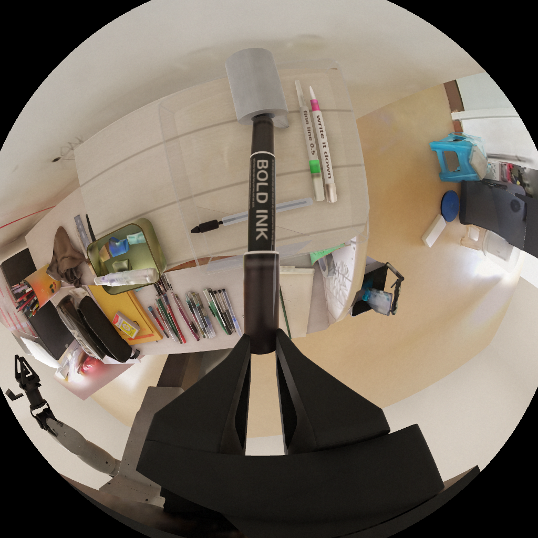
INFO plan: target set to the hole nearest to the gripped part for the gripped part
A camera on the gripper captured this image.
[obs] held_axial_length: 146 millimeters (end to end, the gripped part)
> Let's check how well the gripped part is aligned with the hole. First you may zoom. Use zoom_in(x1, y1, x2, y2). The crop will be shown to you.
zoom_in(220, 70, 350, 200)
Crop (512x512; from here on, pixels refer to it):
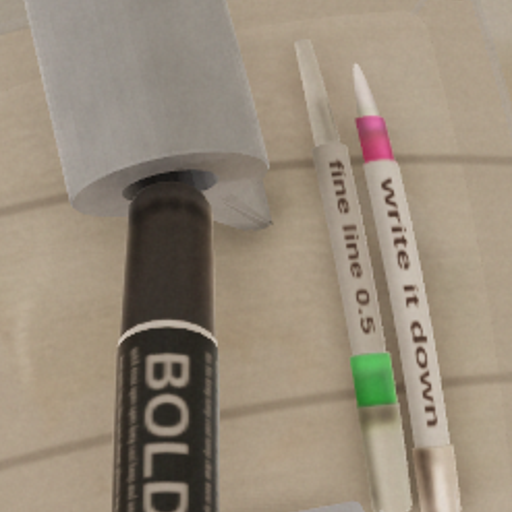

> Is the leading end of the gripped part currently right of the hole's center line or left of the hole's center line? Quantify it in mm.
0 mm

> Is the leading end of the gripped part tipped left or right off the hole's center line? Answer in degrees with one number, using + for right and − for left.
+9

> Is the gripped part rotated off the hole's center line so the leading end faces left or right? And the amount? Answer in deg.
right, 9 degrees

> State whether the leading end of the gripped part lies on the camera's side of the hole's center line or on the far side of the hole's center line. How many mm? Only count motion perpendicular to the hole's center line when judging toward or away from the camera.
camera's side, 6 mm

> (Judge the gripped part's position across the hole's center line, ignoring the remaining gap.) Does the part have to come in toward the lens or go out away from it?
out

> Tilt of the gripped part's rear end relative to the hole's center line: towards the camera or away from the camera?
towards

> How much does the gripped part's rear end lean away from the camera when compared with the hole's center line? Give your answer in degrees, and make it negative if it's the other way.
-27

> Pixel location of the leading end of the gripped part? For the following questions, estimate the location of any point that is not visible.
(172,200)

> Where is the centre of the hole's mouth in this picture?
(170,186)

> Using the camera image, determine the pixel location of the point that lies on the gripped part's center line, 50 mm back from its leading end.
(168,444)

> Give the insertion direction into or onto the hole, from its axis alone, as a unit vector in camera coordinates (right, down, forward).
[-0.20, -0.88, -0.42]

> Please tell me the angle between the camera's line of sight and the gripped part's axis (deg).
47 degrees

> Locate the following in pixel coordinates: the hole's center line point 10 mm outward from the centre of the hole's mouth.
(181,234)

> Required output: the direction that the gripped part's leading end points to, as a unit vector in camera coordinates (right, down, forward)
[0.00, -1.00, 0.02]

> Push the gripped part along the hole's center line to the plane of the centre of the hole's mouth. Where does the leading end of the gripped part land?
(166,178)

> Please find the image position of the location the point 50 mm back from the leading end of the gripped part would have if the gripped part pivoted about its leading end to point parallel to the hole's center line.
(228,466)
